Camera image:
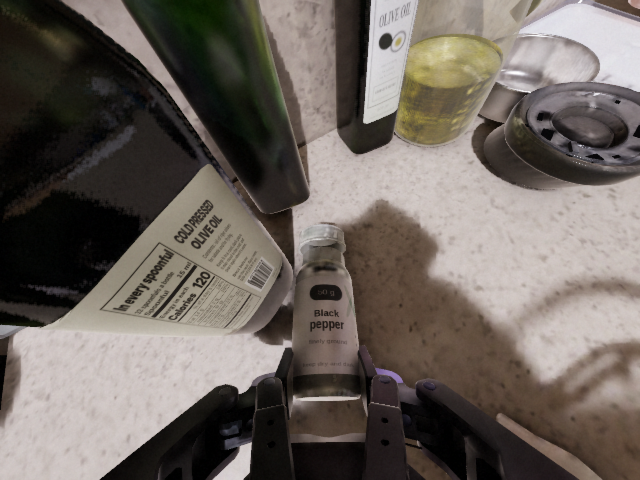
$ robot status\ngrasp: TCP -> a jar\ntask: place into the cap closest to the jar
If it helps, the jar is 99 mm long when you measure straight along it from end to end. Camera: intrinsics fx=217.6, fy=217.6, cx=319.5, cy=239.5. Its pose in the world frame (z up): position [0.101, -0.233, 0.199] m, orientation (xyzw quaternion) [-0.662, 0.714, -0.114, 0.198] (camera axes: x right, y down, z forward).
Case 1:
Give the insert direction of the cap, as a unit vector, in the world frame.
[1.00, 0.00, -0.05]
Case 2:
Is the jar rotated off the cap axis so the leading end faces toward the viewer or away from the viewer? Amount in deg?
10.9° away
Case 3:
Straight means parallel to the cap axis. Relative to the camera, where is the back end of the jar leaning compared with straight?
Toward the camera
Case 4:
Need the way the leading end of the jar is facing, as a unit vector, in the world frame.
[0.97, 0.00, -0.24]
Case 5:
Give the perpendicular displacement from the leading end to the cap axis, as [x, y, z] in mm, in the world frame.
[0.1, 0.4, 2.3]
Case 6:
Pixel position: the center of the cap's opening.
(321, 249)
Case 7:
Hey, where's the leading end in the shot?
(323, 259)
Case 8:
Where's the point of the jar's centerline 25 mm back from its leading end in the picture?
(323, 284)
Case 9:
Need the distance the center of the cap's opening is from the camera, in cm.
19.3 cm
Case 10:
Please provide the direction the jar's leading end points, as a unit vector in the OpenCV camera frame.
[-0.01, -0.77, 0.63]
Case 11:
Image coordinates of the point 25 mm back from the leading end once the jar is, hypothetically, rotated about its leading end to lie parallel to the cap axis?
(324, 287)
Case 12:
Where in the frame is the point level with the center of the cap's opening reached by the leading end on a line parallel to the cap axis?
(322, 251)
